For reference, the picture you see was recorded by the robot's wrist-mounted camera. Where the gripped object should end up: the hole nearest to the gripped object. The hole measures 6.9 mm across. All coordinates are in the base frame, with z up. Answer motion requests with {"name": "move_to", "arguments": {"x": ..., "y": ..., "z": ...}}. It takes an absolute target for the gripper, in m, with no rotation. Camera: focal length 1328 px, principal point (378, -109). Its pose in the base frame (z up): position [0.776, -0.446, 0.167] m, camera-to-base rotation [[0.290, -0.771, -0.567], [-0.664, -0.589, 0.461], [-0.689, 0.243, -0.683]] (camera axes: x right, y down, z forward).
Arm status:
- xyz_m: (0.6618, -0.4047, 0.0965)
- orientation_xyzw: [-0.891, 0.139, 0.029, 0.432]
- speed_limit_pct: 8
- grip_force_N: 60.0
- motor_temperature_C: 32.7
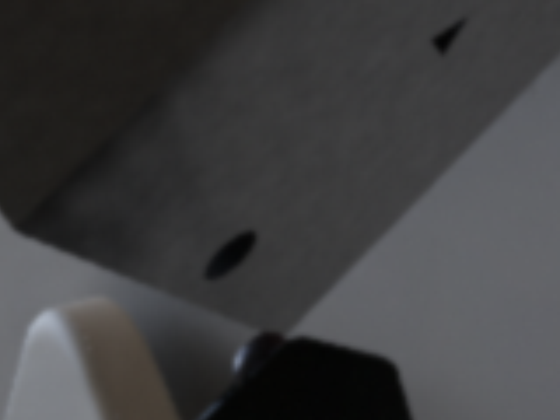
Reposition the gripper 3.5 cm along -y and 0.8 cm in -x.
{"name": "move_to", "arguments": {"x": 0.6538, "y": -0.4397, "z": 0.0965}}
